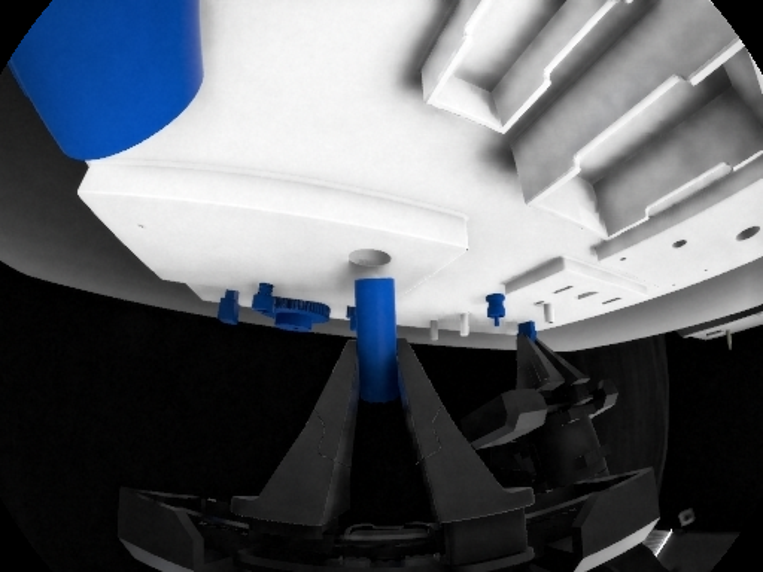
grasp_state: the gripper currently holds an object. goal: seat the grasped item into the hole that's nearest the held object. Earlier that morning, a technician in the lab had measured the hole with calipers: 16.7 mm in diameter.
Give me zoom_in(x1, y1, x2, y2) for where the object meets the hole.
zoom_in(270, 200, 470, 400)
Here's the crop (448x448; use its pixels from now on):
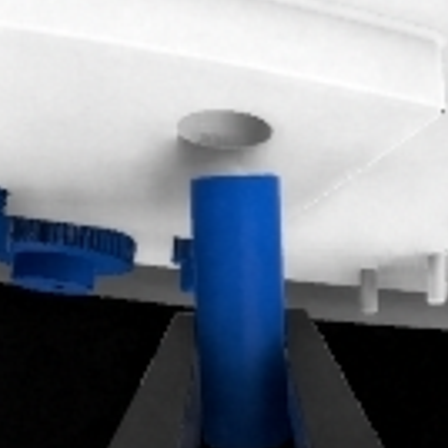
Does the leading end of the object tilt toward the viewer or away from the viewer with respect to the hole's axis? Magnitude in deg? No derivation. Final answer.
toward, 18°
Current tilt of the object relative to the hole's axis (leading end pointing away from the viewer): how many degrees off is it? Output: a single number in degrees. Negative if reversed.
-18
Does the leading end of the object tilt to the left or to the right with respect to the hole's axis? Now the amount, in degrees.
left, 6°
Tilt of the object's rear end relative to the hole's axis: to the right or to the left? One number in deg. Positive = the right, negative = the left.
6
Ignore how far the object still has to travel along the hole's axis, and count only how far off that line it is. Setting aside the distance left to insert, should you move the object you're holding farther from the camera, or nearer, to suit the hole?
Nearer
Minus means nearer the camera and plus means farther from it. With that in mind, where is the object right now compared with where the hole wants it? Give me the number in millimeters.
+4 mm
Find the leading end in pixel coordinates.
[234, 176]
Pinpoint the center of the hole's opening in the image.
[224, 130]
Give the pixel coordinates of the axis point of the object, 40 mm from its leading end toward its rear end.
[244, 393]
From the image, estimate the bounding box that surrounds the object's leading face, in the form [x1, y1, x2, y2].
[189, 174, 279, 178]
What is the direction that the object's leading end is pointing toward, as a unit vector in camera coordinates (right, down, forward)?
[-0.04, -1.00, 0.00]
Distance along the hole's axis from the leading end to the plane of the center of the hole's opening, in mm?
7 mm
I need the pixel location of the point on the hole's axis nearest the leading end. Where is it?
[221, 167]
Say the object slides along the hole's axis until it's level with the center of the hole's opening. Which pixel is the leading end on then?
[236, 140]
